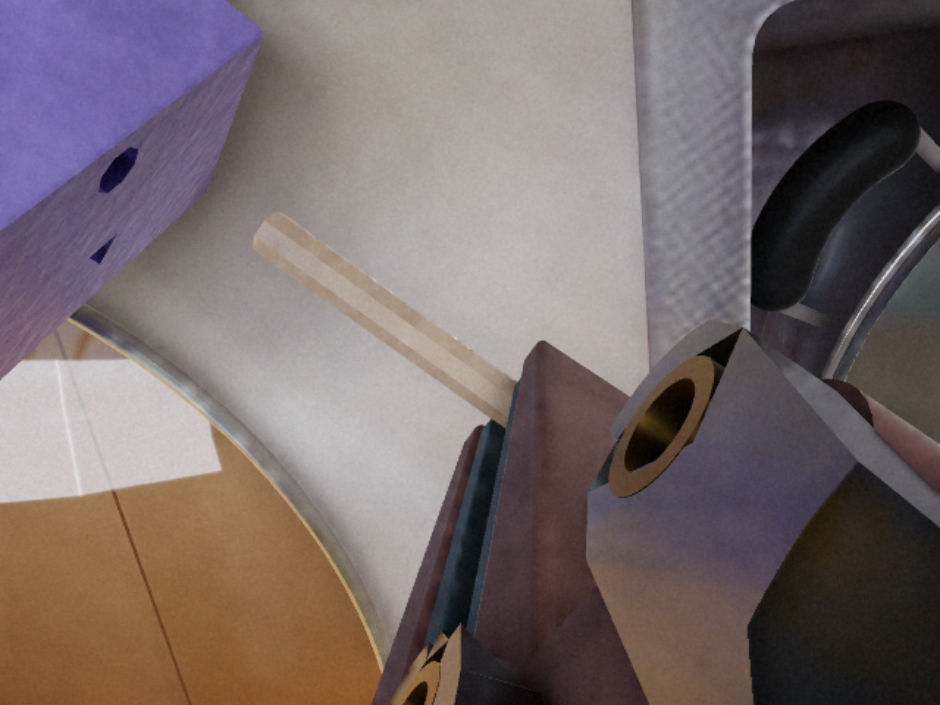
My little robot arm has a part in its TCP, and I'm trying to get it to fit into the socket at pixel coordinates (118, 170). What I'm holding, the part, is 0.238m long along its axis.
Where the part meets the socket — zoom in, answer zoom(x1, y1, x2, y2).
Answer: zoom(0, 0, 500, 500)
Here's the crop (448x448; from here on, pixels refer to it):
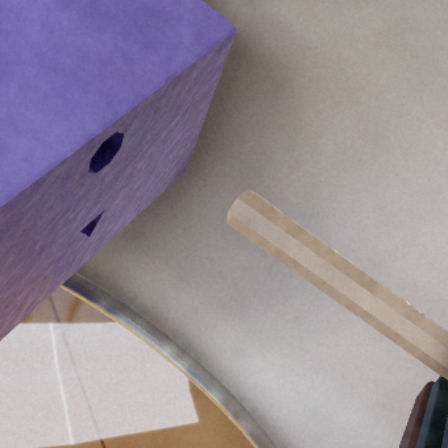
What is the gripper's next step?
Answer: Swing the part's rear end 13° farther from the camera, pivoting on its leading end. Move the part 5.7 mm down in the image and 12.8 mm farther from the camera. Then slide it straight in.
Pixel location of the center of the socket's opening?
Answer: (106, 152)
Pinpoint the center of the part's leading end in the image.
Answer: (240, 207)
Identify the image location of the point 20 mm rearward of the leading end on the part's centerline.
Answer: (343, 280)
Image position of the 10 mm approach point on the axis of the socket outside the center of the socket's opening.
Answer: (157, 189)
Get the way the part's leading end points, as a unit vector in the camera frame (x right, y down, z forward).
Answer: [-0.81, -0.58, 0.04]
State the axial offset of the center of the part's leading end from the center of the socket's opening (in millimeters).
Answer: 24.3
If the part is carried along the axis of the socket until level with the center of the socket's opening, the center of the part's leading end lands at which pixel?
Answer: (104, 106)
